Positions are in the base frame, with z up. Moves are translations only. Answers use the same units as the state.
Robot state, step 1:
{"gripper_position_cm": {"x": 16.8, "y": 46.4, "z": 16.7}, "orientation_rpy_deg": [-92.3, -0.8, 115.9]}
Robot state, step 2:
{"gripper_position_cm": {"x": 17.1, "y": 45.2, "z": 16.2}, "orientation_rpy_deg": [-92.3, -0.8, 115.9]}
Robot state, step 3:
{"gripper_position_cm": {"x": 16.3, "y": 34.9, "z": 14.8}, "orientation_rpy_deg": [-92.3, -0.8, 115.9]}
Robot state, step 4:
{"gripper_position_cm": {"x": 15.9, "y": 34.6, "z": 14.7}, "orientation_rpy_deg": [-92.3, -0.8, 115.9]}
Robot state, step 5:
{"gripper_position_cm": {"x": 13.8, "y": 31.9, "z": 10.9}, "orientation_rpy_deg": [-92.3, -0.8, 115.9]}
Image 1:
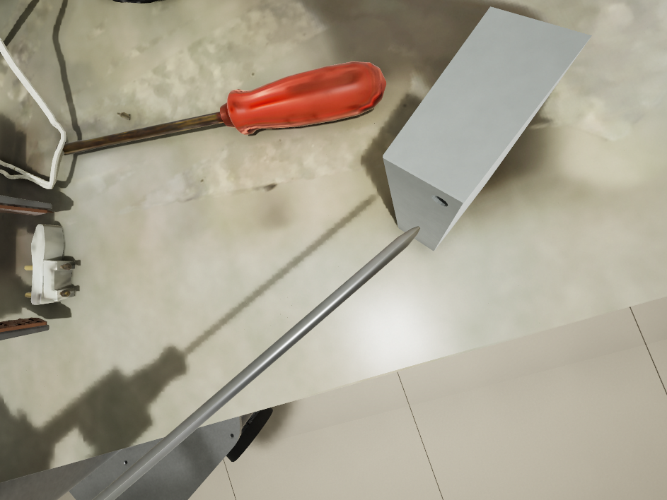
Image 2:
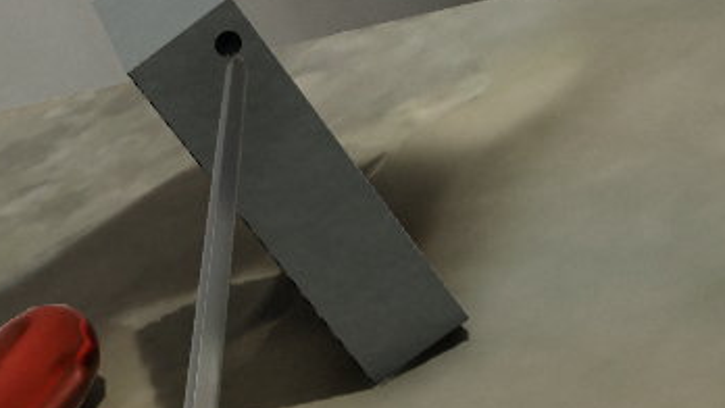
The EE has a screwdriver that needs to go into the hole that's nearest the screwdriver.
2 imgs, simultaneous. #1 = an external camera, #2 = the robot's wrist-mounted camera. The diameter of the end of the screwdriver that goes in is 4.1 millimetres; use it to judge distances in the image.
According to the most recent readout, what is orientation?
[-92.3, -0.8, 115.9]

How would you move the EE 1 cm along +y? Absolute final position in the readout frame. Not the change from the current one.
{"x": 13.8, "y": 32.9, "z": 10.9}

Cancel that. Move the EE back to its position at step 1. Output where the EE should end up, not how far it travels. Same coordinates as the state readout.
{"x": 16.8, "y": 46.4, "z": 16.7}
